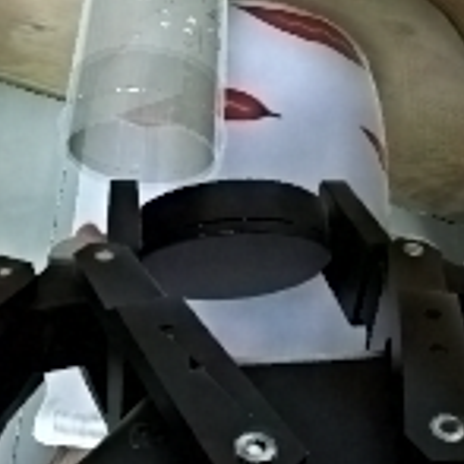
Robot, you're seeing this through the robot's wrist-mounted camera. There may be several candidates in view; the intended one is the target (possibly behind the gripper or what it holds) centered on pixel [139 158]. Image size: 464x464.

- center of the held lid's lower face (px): x=228, y=224
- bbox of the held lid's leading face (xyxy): [128, 177, 326, 259]
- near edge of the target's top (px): x=136, y=116
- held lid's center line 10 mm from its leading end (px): x=230, y=260
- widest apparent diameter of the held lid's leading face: 198 px
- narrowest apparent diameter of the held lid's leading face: 79 px
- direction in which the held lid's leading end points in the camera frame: [0.01, -0.85, 0.52]
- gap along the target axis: 19.6 mm
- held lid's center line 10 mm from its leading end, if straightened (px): x=225, y=260
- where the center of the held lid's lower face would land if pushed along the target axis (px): x=231, y=156

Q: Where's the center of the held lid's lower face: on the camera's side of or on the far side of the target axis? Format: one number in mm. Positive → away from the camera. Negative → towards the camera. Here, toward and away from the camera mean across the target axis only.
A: -5.6

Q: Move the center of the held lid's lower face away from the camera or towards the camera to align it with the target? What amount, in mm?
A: 5.6 mm away

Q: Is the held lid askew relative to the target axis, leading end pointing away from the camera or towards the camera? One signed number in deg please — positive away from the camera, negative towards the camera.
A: 3

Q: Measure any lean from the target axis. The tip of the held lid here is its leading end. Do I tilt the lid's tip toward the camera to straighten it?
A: Yes.

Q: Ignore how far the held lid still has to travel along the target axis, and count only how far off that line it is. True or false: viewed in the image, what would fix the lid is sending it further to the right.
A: False
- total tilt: 7°
